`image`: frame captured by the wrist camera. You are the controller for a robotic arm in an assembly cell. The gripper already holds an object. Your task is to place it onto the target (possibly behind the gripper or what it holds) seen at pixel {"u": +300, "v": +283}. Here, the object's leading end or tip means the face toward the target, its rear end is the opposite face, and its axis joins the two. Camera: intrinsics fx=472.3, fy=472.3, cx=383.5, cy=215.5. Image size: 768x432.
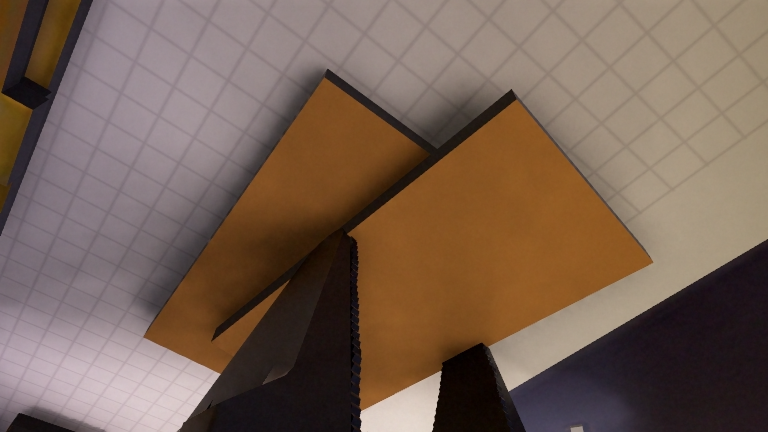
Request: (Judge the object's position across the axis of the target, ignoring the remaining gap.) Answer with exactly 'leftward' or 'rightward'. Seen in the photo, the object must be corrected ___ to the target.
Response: leftward
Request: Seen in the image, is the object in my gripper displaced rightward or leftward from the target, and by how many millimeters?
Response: Rightward, 16 mm
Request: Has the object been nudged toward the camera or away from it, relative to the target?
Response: Toward it
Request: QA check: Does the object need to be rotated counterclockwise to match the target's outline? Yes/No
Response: Yes
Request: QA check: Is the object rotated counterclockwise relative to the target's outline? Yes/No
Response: No
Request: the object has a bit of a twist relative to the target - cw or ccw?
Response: cw
